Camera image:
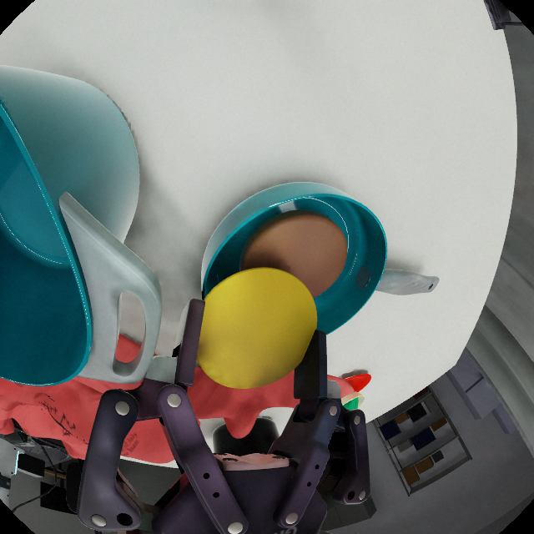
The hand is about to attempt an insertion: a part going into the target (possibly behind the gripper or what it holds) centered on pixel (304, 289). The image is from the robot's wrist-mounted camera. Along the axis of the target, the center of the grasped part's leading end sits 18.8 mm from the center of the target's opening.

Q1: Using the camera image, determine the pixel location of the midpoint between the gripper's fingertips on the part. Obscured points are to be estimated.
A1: [258, 313]
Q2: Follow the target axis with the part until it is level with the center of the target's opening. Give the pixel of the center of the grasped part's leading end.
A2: [250, 306]
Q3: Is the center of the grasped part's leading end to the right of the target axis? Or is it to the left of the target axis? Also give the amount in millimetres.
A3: 31.4 mm left
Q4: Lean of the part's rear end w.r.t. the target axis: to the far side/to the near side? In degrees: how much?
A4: 23° to the near side
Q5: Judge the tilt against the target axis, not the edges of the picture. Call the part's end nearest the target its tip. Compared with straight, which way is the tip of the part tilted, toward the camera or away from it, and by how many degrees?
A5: Away from the camera, 23°
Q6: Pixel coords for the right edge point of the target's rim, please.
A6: [385, 253]
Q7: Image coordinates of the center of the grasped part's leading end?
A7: [258, 333]
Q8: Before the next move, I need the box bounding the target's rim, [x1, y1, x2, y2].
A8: [205, 195, 384, 348]
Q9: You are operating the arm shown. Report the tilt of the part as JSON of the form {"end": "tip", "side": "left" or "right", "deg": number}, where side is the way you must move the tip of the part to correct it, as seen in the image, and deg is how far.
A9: {"end": "tip", "side": "right", "deg": 15}
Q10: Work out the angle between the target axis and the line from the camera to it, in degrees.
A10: 48
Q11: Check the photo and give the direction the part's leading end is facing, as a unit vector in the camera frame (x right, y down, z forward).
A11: [-0.36, -0.15, 0.92]
